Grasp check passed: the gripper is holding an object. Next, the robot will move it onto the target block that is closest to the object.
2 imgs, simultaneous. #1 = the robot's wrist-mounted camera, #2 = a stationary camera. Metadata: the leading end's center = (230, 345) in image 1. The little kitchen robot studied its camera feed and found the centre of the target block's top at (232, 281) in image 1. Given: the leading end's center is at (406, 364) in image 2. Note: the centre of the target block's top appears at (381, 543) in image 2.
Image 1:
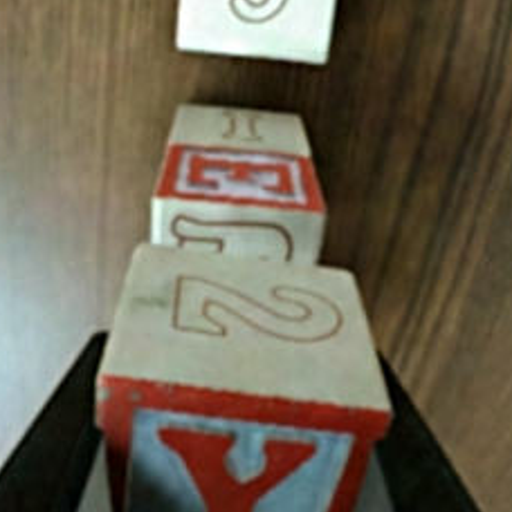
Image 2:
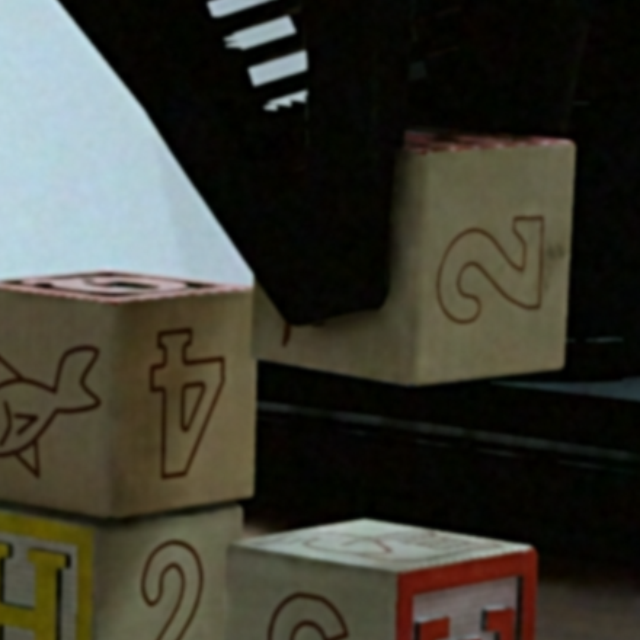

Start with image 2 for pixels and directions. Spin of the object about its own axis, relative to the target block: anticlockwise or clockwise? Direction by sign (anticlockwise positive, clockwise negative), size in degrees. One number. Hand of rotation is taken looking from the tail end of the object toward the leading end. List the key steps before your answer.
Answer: Across its leading end, its midline runs from (324, 350) to (491, 379)
Matched to the target block, that would run from (319, 350) to (496, 378)
So it's rolled about 3° clockwise
Final answer: -3
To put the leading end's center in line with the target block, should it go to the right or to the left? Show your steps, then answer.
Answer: Leading end at (406, 364), target block at (381, 543)
Gap along the axis ≈ 24.1 mm
Pushed straight on, it lands at (401, 546)
Its miss has a component of 19.5 px to the right
Scale that way ≈ 7.6 px/mm
Offset = 19.5 / 7.6 = 2.6 mm
Final answer: Left
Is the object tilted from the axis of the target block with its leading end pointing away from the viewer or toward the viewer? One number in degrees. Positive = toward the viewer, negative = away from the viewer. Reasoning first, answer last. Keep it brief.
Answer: Leading end at (406, 364)
20 mm back along its center line: (413, 212)
If it were straight, that would be at (410, 211)
The difference has a component of 0.2 px toward the viewer
At about 0.72 px/mm, that's 0.2 / 0.72 = 0.3 mm
Its tail end leans asin(0.3 / 20) = 1° that way, so its leading end points away from the viewer
Final answer: -1
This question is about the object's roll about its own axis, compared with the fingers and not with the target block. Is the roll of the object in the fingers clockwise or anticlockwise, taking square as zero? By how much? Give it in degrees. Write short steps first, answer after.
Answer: Across its leading end, its midline runs from (324, 350) to (491, 379)
Square in the fingers, that would run from (317, 350) to (498, 378)
So it's rolled about 5° clockwise
Final answer: 5° clockwise
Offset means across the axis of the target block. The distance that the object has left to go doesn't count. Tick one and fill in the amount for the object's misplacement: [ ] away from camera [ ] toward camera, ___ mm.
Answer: Toward camera, 1.8 mm
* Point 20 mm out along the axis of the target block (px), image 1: (230, 346)
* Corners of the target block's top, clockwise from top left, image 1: (152, 196), (327, 212), (300, 355), (147, 342)
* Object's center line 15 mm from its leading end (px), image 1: (229, 410)
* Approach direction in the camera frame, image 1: [0.05, -0.57, 0.82]
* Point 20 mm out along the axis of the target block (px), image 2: (386, 393)
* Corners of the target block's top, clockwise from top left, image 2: (222, 541), (366, 517), (541, 545), (398, 571)
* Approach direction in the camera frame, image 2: [-0.02, 0.99, 0.17]
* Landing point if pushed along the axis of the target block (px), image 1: (232, 265)
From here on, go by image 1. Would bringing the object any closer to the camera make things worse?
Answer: Yes
